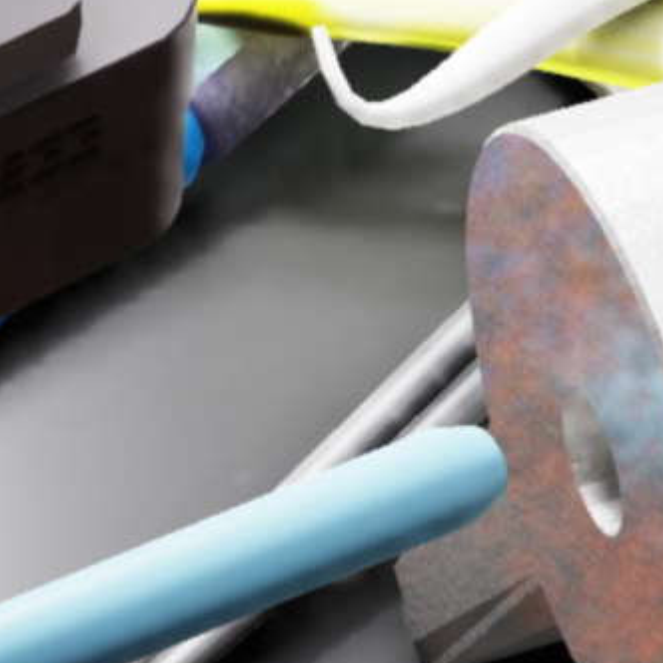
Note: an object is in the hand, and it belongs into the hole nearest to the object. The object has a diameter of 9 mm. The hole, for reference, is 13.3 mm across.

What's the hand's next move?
Tilt the object's rear end 5 degrees up in the image and 17 degrees farther from the camera, pivoting on its leading end. Shift the object 2.4 mm down in the image and 7.4 mm closer to the camera. Then slide it straight in.

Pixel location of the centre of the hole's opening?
(591, 460)

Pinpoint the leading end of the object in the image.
(483, 463)

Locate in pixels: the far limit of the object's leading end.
(461, 471)

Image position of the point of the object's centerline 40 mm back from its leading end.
(101, 618)

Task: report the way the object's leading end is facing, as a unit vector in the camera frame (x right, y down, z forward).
[0.77, -0.32, 0.55]

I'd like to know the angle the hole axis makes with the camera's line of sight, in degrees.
74 degrees

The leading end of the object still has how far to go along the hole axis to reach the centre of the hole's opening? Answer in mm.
7.3 mm

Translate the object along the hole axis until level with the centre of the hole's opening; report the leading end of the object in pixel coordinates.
(561, 440)

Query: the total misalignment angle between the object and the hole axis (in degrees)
17 degrees
